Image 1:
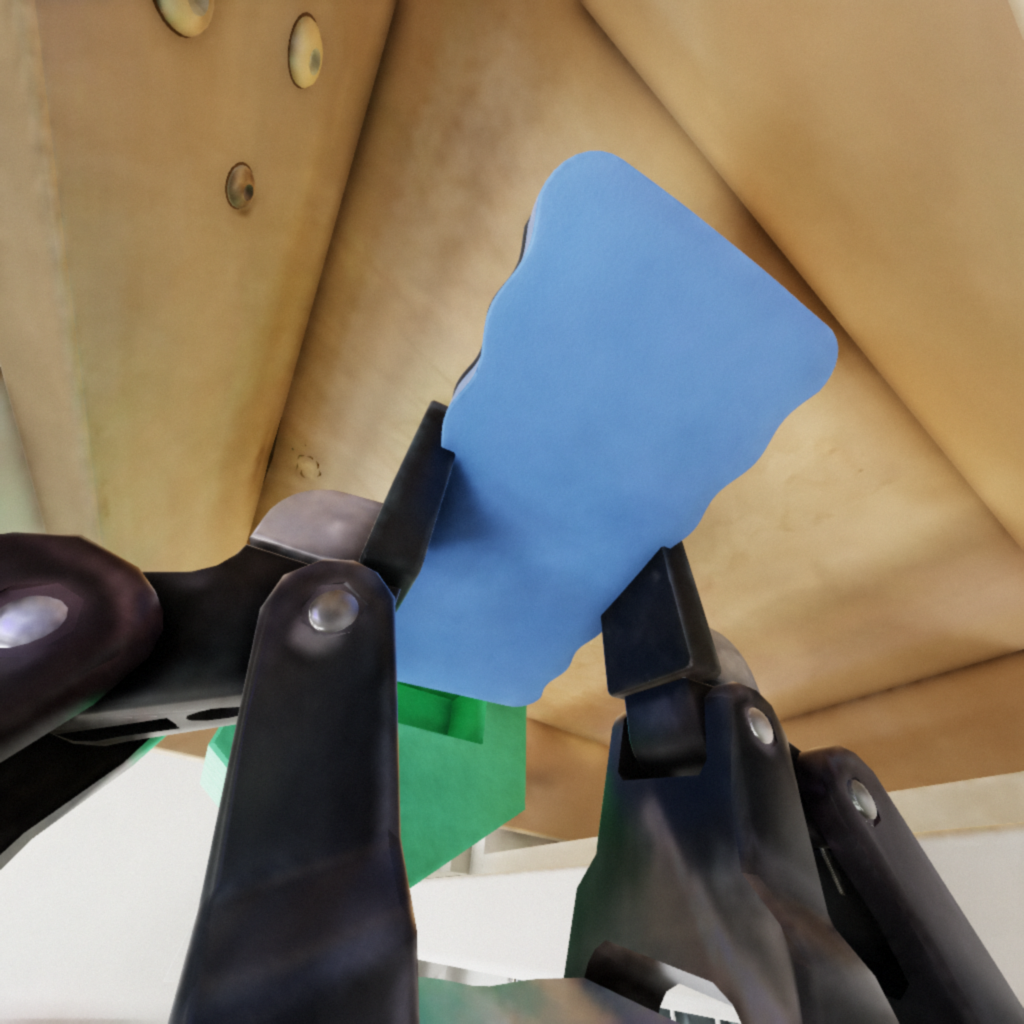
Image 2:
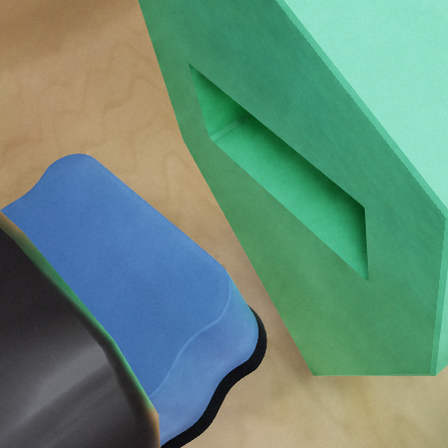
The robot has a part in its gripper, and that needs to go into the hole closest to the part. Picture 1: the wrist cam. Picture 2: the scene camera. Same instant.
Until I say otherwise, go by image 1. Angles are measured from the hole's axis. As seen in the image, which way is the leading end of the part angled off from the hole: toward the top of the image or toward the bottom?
bottom
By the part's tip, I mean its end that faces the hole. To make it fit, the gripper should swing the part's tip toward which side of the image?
Left
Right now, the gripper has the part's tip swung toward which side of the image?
Right
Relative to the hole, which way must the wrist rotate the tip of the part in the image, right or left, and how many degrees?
Left, 5 degrees
